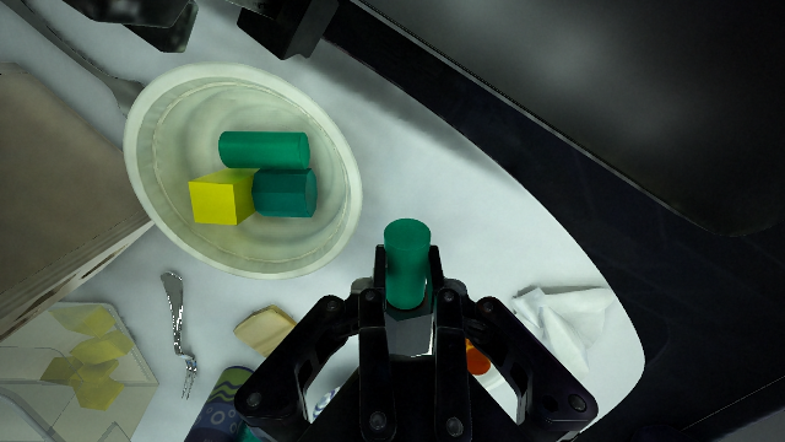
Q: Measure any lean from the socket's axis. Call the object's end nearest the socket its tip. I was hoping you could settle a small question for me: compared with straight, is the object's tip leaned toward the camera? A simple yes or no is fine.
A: No
